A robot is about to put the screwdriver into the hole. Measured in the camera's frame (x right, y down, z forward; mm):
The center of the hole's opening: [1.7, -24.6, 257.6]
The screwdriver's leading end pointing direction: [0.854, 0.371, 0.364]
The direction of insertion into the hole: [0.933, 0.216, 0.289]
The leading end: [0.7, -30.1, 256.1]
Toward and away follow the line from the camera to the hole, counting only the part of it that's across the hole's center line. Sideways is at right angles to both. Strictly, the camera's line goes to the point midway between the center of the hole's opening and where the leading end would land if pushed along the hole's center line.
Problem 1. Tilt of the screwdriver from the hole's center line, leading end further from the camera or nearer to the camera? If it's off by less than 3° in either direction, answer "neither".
Further

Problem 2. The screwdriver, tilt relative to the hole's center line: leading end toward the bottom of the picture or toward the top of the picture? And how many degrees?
Down, 10°

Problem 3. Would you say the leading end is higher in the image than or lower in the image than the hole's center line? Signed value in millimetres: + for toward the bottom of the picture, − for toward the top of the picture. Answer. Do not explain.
-5.3
